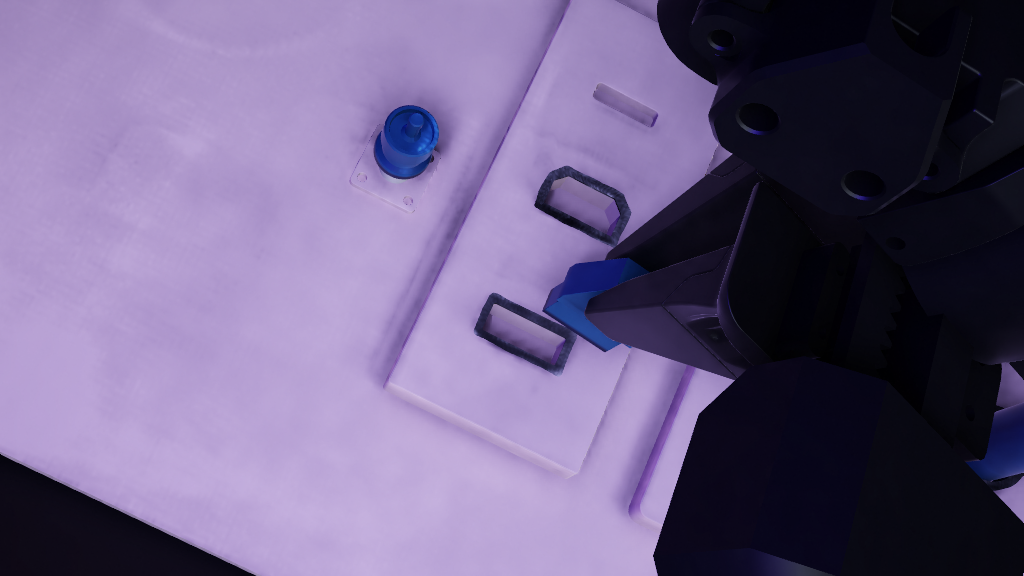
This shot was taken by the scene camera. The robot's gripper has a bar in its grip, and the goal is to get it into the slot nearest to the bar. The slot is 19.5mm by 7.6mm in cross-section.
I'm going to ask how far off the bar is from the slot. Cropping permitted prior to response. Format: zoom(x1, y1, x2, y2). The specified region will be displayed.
zoom(470, 130, 800, 460)
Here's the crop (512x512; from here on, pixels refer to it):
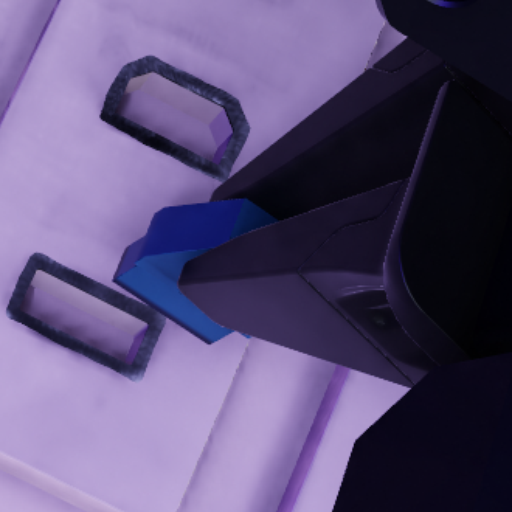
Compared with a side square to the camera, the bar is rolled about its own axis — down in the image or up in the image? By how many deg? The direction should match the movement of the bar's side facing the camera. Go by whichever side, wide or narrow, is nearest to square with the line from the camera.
down, 31 degrees
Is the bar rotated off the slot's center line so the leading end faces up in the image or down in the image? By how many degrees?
down, 6 degrees
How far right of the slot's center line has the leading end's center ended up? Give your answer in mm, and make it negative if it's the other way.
+11.0
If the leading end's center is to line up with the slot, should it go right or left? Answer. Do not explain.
left
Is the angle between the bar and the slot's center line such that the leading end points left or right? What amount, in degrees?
left, 16 degrees
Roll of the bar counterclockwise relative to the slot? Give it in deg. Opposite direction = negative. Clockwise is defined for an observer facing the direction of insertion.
-1
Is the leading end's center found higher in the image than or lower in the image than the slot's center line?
higher
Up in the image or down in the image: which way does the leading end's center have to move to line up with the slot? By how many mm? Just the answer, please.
down, 1.9 mm
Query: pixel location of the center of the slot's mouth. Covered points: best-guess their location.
(84, 316)
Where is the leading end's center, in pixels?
(167, 296)
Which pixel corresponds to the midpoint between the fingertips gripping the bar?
(213, 271)
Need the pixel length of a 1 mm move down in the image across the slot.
6.4
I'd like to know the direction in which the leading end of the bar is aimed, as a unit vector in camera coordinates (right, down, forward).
[-0.49, 0.33, 0.81]
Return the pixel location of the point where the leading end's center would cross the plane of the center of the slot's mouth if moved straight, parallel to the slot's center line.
(154, 308)
